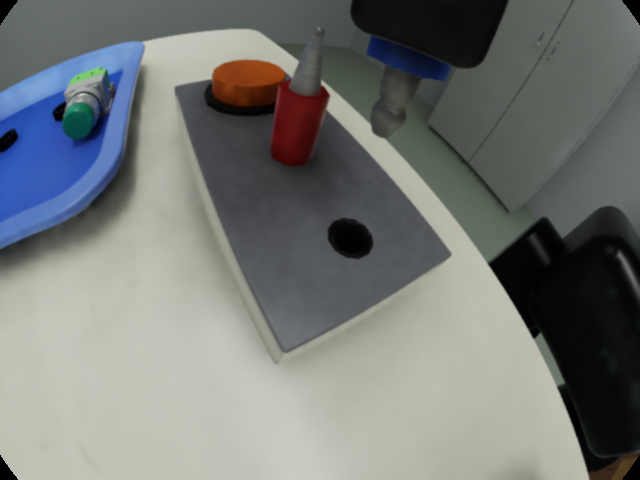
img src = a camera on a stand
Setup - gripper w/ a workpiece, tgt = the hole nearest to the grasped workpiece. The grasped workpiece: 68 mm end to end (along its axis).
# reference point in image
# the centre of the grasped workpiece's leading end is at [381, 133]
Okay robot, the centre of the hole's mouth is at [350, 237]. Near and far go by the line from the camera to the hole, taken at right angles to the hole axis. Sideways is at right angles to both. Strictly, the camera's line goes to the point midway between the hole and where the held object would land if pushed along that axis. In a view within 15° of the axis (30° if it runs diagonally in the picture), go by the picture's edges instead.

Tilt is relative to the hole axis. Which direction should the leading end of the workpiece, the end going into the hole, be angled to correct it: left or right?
left
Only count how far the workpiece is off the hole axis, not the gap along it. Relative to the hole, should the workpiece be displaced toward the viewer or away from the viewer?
Toward the viewer
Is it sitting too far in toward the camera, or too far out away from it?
Too far out away from it
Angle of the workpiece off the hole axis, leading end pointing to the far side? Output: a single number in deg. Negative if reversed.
0
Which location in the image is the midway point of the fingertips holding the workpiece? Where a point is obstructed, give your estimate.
[419, 40]
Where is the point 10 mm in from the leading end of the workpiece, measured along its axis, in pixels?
[394, 96]
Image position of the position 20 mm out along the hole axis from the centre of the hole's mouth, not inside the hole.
[375, 195]
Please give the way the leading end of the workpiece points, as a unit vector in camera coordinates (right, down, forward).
[-0.16, 0.57, 0.80]
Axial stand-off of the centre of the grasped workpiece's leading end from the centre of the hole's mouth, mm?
35.0 mm
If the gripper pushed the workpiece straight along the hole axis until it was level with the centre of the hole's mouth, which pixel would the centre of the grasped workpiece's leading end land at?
[339, 221]
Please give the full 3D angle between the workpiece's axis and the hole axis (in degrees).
5
